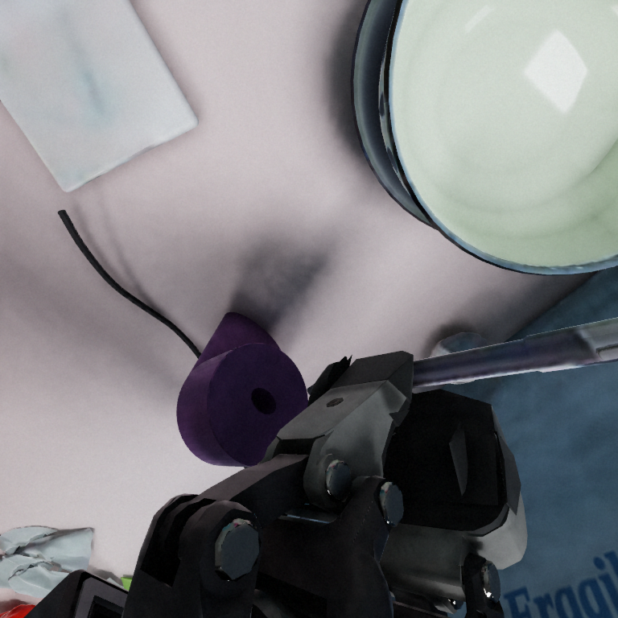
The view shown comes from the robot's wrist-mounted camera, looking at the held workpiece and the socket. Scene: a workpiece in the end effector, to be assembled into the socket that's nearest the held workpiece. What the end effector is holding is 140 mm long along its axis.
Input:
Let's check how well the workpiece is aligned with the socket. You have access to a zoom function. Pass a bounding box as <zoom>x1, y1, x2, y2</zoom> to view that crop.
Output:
<zoom>230, 340, 330, 440</zoom>
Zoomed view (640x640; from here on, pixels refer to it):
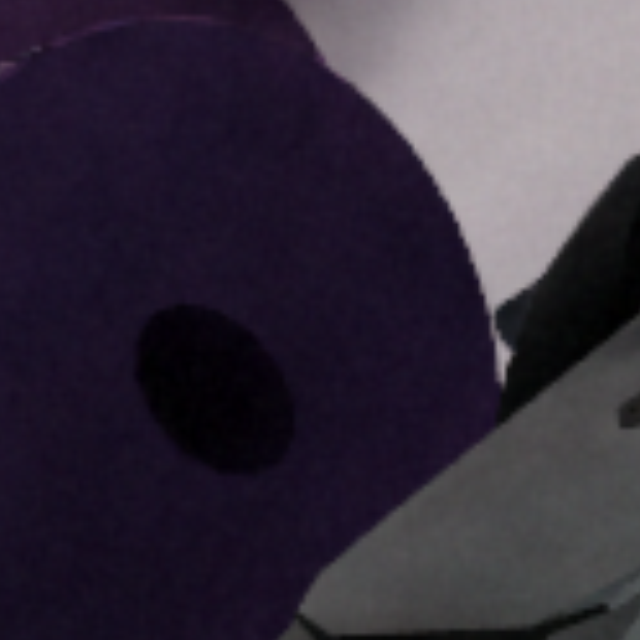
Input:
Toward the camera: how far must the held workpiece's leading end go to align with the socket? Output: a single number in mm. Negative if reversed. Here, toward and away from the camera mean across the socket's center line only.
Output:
9
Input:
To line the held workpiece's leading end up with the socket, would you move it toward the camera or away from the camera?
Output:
toward
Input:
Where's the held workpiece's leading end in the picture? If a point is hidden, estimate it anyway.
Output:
[515, 332]
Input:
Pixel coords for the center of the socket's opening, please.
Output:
[216, 389]
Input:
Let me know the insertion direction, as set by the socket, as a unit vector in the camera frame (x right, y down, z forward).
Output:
[-0.66, 0.30, 0.69]
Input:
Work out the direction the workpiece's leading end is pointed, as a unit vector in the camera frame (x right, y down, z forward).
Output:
[-0.70, 0.28, 0.66]
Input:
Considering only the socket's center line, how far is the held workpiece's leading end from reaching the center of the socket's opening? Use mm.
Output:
22 mm
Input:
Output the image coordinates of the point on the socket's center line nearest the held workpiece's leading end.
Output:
[411, 350]
